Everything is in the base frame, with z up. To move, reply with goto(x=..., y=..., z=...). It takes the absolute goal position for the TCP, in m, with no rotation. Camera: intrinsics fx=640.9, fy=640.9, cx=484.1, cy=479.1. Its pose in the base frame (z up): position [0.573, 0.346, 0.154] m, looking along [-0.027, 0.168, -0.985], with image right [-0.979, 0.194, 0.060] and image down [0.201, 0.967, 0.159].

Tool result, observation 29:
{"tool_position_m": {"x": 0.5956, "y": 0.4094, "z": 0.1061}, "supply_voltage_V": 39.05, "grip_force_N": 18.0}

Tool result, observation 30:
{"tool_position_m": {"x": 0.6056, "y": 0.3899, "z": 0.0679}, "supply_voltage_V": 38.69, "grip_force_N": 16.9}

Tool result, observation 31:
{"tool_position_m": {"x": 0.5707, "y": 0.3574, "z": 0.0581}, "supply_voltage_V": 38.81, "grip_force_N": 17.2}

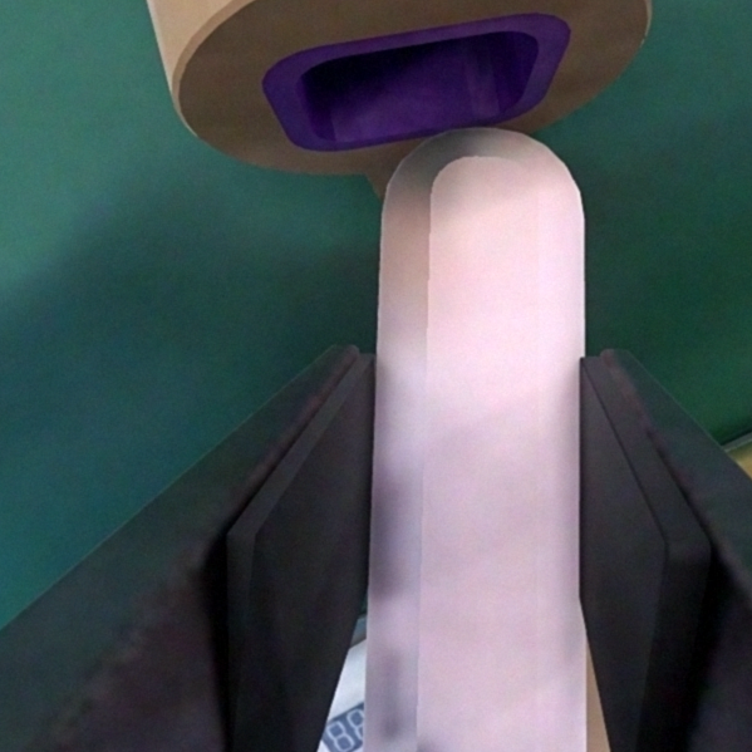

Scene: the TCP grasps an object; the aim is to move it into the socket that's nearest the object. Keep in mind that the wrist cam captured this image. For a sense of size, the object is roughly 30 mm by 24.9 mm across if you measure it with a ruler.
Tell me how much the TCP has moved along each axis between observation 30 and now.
{"x": -0.0349, "y": -0.0325, "z": -0.0098}
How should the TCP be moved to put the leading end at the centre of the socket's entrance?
goto(x=0.5794, y=0.3524, z=0.0743)
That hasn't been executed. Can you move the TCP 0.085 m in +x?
goto(x=0.6557, y=0.3574, z=0.0581)
